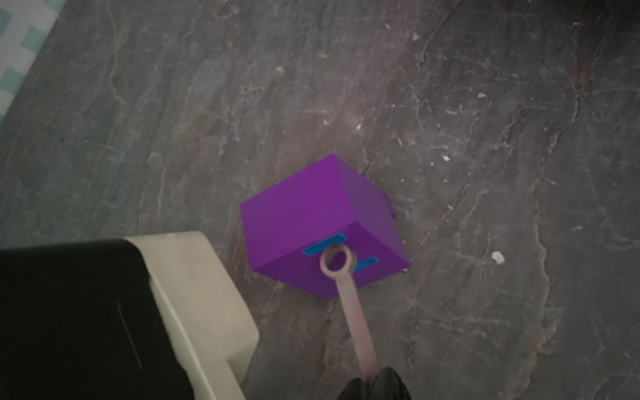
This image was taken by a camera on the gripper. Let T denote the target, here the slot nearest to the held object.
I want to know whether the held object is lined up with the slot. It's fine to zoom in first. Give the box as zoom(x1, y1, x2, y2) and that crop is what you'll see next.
zoom(250, 200, 430, 380)
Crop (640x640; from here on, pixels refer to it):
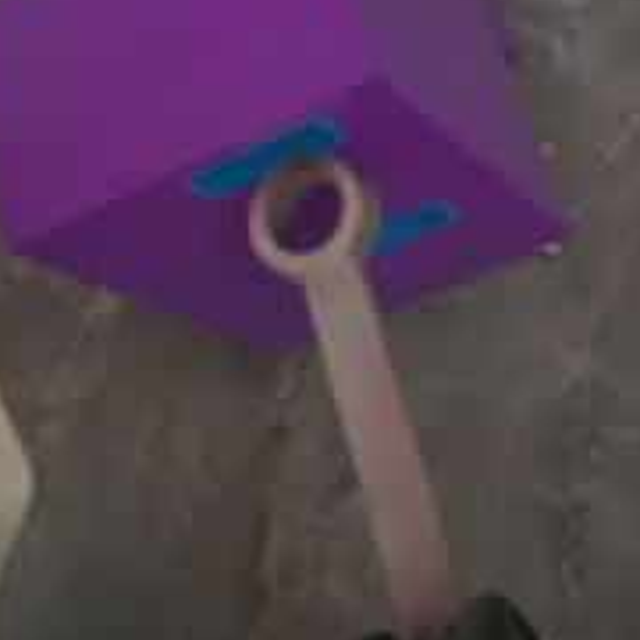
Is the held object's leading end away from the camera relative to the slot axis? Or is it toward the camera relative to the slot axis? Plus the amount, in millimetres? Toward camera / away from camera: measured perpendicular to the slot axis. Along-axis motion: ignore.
away, 1.6 mm
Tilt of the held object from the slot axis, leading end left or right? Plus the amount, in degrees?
left, 1°
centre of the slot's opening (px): [265, 159]
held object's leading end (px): [296, 160]
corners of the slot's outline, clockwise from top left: [187, 179], [314, 119], [341, 138], [218, 196]
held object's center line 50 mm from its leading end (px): [412, 539]
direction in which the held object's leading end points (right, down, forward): [-0.25, -0.81, 0.53]
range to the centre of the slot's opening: 19.6 cm
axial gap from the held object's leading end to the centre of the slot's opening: 0.7 mm
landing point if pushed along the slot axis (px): [295, 155]
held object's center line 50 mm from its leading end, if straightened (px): [406, 542]
